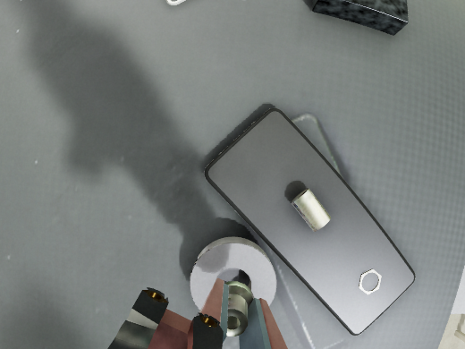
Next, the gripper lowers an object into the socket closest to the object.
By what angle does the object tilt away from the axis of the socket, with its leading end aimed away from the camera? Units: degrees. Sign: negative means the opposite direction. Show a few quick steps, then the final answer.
Leading end at (233, 300)
20 mm back along its center line: (231, 316)
If it were straight, that would be at (233, 314)
The difference has a component of 1.8 px away from the camera
At about 1.76 px/mm, that's 1.8 / 1.76 = 1.0 mm
Its rear end leans asin(1.0 / 20) = 3° that way, so its leading end points towards the camera
So: -3
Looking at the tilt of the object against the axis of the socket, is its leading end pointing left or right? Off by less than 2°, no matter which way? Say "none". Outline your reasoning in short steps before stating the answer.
Leading end at (233, 300)
20 mm back along its center line: (231, 316)
If it were straight, that would be at (233, 314)
The difference has a component of 2.0 px left
At about 1.96 px/mm, that's 2.0 / 1.96 = 1.0 mm
Its rear end leans asin(1.0 / 20) = 3° that way, so its leading end points right
So: Right
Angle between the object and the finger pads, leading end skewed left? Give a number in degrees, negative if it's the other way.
0
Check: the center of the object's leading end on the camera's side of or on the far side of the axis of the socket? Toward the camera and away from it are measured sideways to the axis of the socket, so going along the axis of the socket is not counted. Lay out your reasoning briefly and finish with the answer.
Leading end at (233, 300), socket at (233, 285)
Gap along the axis ≈ 31.2 mm
Pushed straight in, it lands at (233, 283)
Its miss has a component of 2.1 px towards the camera
Scale that way ≈ 1.41 px/mm
Offset = 2.1 / 1.41 = 1.5 mm
So: Camera's side
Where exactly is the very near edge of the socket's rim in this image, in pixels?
(232, 267)
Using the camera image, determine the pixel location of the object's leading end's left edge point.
(212, 300)
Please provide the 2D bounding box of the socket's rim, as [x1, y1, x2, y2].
[214, 268, 251, 302]
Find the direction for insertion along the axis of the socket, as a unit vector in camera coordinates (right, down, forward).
[-0.02, -0.14, 0.99]
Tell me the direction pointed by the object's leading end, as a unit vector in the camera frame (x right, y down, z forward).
[0.03, -0.19, 0.98]
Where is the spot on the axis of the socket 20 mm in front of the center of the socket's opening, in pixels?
(233, 296)
